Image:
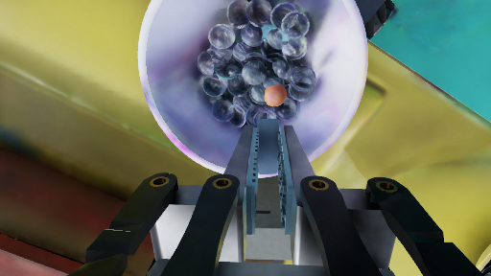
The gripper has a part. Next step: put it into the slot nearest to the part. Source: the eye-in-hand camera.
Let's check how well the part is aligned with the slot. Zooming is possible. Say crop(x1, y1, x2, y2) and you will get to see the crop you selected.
crop(160, 40, 350, 230)
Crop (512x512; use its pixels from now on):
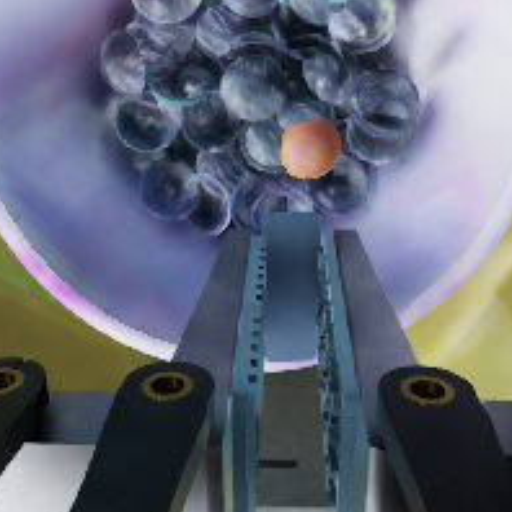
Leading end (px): (289, 360)
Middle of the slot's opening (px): (271, 463)
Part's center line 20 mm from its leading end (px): (291, 278)
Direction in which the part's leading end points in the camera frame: [0.02, 0.91, 0.42]
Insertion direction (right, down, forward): [0.00, 0.91, 0.42]
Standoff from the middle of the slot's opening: 34.5 mm
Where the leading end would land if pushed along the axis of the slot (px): (284, 483)
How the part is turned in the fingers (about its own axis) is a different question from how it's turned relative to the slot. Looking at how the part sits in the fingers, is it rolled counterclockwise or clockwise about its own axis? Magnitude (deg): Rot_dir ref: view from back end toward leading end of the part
8° counterclockwise
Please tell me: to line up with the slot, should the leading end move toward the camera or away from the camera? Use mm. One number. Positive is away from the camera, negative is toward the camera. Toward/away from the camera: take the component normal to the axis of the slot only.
7.0
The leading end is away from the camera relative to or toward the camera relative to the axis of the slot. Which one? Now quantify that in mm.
7.0 mm toward
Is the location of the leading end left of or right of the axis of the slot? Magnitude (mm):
3.3 mm right
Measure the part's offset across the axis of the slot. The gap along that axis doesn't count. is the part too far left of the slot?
no
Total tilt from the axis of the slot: 1°
